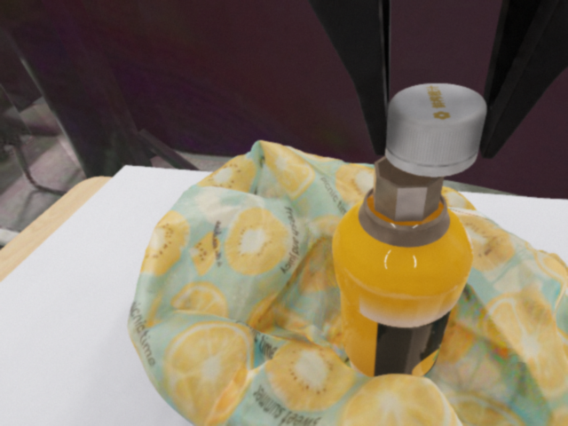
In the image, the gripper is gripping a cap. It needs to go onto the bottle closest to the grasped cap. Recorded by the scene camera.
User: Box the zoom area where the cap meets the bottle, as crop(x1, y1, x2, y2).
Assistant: crop(340, 10, 530, 200)
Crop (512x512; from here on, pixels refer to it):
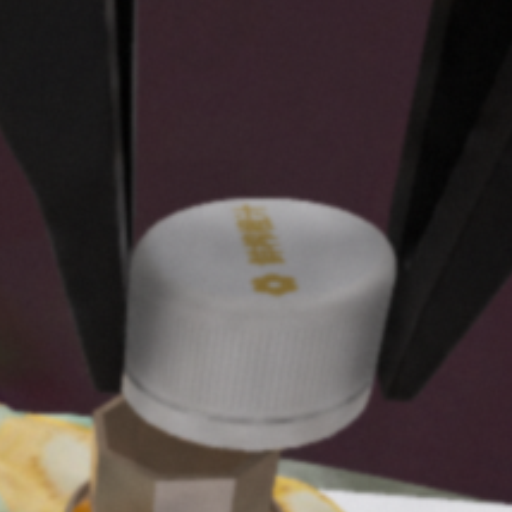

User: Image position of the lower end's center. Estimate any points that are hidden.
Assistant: (240, 381)

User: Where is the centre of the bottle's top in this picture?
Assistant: (183, 428)

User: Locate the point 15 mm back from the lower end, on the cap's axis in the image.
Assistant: (256, 278)

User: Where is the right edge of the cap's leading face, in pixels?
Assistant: (369, 390)

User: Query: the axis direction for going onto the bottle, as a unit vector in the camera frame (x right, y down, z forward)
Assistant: [0.12, 0.75, 0.64]

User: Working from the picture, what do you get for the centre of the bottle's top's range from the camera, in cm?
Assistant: 14.7 cm

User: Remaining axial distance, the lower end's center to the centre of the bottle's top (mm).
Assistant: 7.3 mm

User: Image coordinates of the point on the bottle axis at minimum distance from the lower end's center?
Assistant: (188, 383)

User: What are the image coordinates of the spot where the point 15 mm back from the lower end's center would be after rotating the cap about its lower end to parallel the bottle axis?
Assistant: (255, 276)

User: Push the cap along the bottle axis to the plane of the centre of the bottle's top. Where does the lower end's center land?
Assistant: (233, 426)

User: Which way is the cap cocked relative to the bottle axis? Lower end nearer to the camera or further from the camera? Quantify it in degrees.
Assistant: further, 1°
